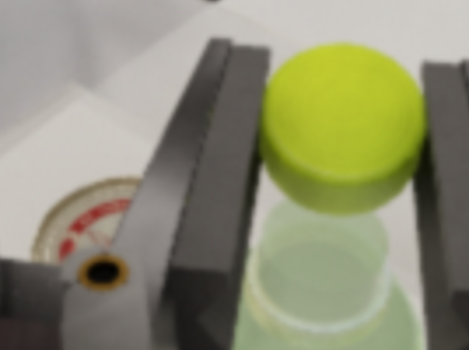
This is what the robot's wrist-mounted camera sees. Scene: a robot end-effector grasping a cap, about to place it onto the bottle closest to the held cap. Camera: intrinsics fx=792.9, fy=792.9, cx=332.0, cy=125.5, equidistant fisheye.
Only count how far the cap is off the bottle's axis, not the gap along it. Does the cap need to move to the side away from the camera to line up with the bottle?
No

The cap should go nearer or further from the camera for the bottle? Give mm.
Nearer, 8 mm.

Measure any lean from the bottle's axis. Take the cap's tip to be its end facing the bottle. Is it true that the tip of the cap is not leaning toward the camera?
Yes

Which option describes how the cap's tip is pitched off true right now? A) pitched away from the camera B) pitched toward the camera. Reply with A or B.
A

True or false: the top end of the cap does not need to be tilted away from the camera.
False
